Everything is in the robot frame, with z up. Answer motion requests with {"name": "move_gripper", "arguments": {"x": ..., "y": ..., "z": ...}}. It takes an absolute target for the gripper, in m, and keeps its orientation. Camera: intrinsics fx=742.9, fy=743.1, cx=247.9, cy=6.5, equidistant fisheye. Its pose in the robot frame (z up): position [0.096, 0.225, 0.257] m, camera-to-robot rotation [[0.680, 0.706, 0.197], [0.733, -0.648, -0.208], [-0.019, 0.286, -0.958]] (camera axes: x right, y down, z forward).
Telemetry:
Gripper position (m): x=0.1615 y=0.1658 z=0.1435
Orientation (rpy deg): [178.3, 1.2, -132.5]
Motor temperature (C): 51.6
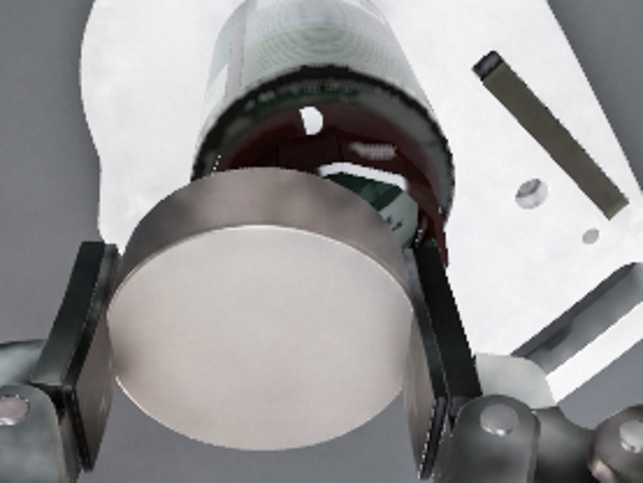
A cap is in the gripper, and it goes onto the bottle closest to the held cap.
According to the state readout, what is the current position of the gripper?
x=0.1615 y=0.1658 z=0.1435
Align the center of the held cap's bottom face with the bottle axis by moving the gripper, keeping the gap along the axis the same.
{"name": "move_gripper", "arguments": {"x": 0.1727, "y": 0.1750, "z": 0.1435}}
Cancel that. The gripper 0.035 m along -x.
{"name": "move_gripper", "arguments": {"x": 0.1265, "y": 0.1658, "z": 0.1435}}
